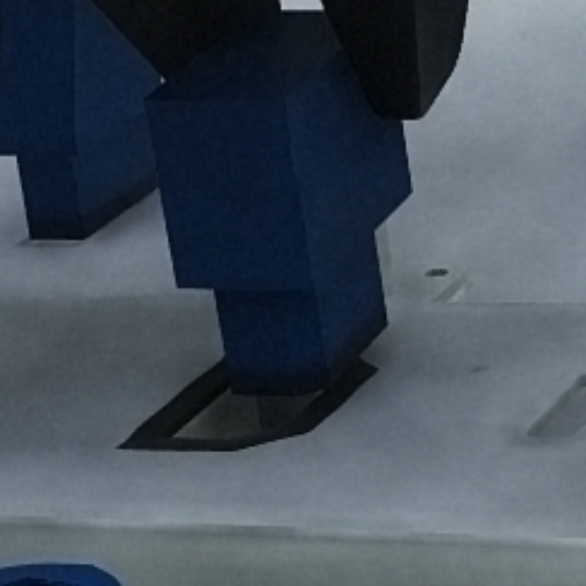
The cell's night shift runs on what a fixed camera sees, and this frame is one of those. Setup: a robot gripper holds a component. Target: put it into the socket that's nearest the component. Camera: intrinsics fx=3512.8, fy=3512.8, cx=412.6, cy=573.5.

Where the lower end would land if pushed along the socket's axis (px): (319, 377)
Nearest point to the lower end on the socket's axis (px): (255, 373)
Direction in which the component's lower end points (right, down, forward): [0.13, 0.89, 0.44]
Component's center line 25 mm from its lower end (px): (269, 64)

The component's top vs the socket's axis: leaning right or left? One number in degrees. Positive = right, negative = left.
-1
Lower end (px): (315, 354)
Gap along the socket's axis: 2.1 mm
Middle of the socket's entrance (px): (259, 397)

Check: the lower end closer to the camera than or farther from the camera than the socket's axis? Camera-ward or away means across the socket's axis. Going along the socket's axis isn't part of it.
Farther

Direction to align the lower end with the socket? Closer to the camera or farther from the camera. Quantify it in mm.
Closer, 2.8 mm

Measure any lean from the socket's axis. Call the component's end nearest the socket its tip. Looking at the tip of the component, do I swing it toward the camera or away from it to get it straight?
Toward
